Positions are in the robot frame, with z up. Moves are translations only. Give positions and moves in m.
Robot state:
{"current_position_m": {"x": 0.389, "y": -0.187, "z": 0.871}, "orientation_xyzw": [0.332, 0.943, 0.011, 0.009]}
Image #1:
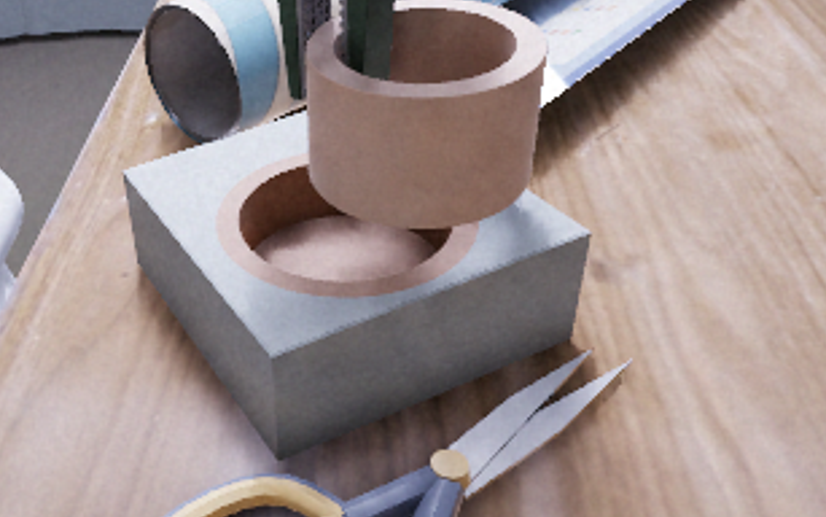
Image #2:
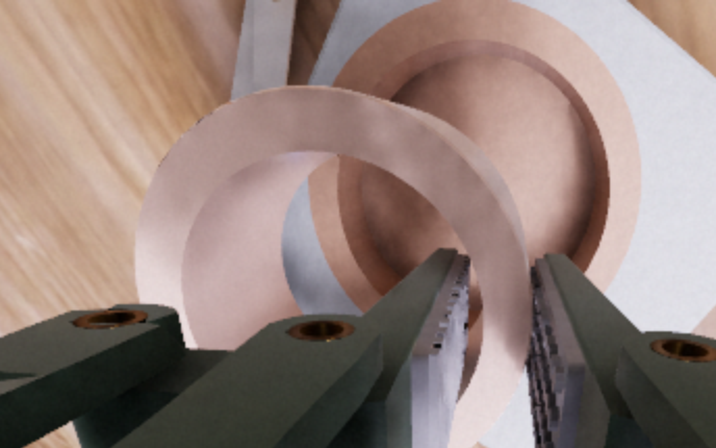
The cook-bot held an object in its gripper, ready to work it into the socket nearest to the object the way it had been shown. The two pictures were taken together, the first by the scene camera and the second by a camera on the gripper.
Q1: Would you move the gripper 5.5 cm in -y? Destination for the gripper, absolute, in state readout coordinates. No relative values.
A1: {"x": 0.389, "y": -0.242, "z": 0.871}
